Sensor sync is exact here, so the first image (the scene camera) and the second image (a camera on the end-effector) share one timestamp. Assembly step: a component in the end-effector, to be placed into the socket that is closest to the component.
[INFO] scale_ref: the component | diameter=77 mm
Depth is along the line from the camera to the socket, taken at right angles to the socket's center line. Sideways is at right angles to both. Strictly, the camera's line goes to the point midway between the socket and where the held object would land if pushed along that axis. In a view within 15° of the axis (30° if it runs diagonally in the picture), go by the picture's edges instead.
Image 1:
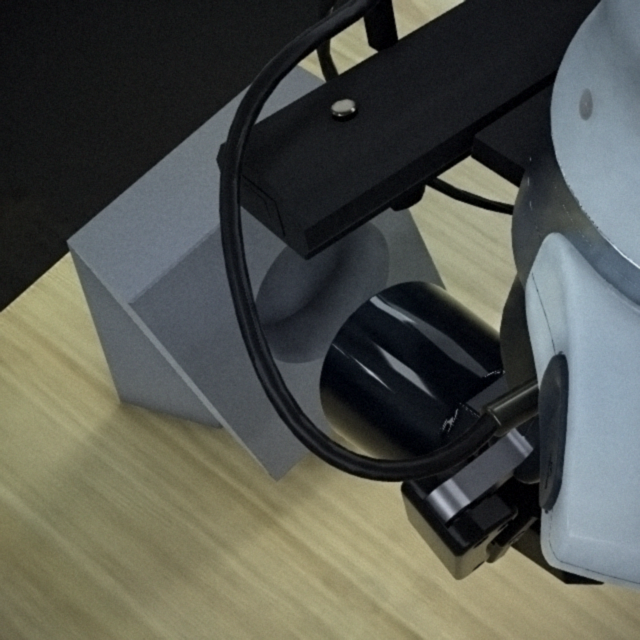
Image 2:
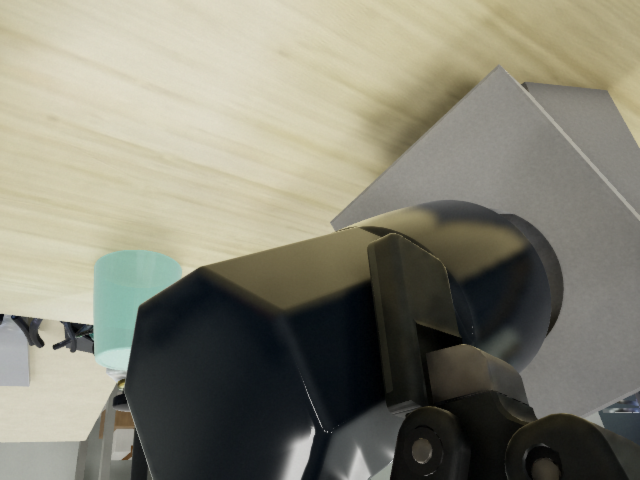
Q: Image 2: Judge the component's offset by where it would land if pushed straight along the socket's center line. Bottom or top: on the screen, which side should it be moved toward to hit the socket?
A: top
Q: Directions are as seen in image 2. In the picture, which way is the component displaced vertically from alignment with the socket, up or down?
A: Down
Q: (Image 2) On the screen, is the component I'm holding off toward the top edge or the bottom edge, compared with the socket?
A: bottom
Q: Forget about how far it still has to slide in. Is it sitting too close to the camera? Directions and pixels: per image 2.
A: Yes
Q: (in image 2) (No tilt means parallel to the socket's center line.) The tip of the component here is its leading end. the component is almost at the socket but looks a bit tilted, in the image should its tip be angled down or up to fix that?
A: its tip should be angled down.
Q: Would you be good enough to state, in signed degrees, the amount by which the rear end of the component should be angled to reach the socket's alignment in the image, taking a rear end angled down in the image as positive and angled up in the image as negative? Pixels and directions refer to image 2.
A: -7°
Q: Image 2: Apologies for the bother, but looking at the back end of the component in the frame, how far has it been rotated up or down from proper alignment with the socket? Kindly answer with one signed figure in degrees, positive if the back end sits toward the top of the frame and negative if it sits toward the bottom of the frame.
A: -7°
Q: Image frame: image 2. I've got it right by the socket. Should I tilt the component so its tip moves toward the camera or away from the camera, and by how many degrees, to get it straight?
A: Tip toward the camera, 2°
